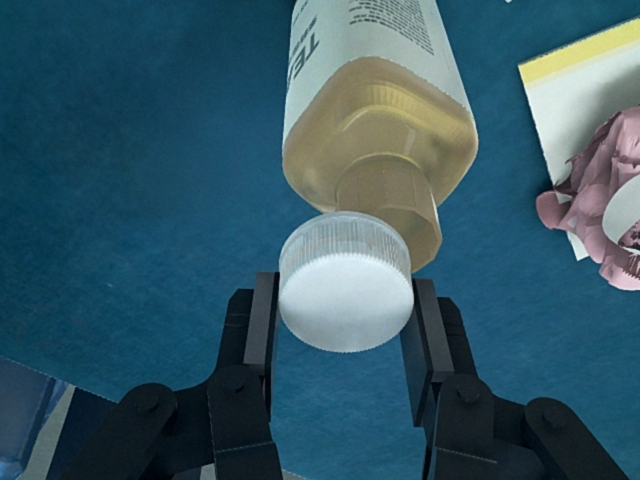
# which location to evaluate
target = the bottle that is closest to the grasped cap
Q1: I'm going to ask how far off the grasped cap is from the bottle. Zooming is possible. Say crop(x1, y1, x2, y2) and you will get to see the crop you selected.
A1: crop(210, 70, 540, 400)
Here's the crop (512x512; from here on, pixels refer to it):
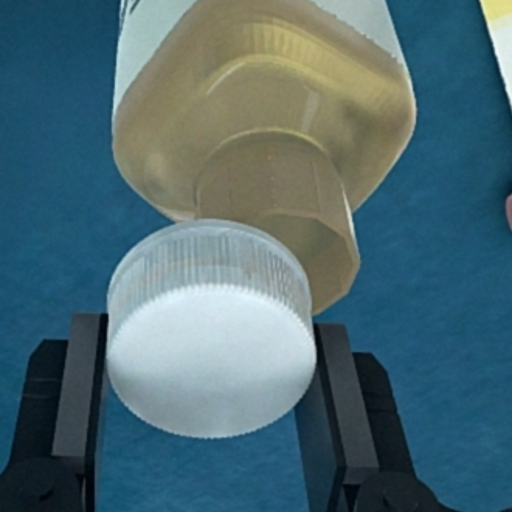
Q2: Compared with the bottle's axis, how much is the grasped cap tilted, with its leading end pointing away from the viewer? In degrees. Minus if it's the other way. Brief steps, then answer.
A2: If it were straight, the grasped cap would be seen about 47° from end-on
It's seen about 39° from end-on
Its back end leans 47 - 39 = 8° toward the viewer, so its leading end points away from the viewer
So: 8
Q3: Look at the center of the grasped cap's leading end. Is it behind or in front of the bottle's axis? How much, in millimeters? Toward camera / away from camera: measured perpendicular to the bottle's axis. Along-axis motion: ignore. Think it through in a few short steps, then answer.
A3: Leading end at (208, 302), bottle at (277, 269)
Gap along the axis ≈ 9.5 mm
Pushed straight on, it lands at (206, 266)
Its miss has a component of 8.4 px toward the viewer
Scale that way ≈ 3.59 px/mm
Offset = 8.4 / 3.59 = 2.3 mm
So: in front, 2.3 mm
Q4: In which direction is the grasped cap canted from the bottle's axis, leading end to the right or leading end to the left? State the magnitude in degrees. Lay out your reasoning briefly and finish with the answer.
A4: Leading end at (208, 302)
10 mm back along its center line: (209, 337)
If it were straight, that would be at (209, 343)
The difference has a component of 0.6 px to the right
At about 5.56 px/mm, that's 0.6 / 5.56 = 0.1 mm
Its back end leans asin(0.1 / 10) = 1° that way, so its leading end points to the left
So: left, 1 degree
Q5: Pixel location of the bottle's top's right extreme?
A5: (360, 263)
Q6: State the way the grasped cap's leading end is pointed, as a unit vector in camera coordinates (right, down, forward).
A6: [0.01, -0.59, 0.80]
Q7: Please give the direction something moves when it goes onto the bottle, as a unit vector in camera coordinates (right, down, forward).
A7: [0.00, -0.71, 0.71]
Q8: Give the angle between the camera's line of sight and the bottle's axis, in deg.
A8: 46 degrees
